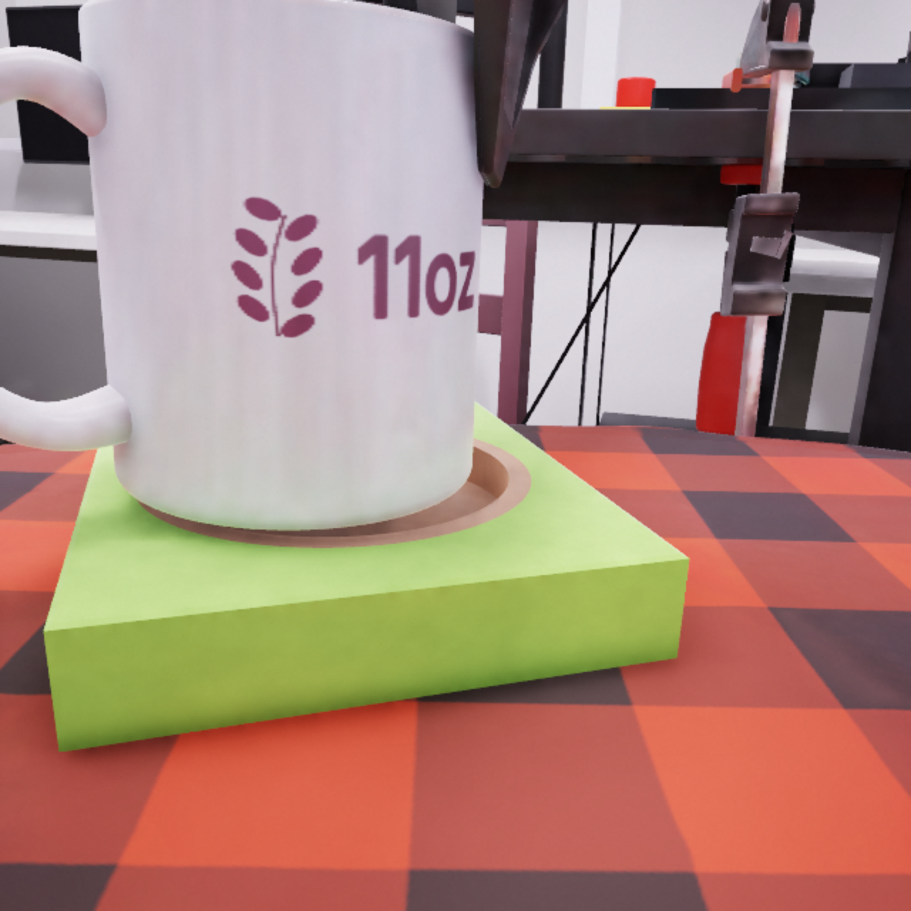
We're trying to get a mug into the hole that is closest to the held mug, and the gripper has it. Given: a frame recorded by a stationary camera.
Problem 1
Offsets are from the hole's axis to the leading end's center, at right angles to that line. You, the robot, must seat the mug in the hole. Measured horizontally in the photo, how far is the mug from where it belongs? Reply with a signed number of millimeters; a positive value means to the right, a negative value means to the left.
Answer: -9.4 mm
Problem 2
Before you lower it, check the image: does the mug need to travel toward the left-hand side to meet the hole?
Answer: No
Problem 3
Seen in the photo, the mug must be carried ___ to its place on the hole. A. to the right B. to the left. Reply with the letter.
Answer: A
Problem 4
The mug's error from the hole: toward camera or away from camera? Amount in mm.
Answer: Toward camera, 4.9 mm.
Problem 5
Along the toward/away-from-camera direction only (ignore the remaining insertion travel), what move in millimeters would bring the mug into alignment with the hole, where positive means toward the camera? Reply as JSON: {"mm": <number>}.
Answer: {"mm": -4.9}
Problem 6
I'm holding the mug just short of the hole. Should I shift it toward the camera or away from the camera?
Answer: I should shift it away from the camera.
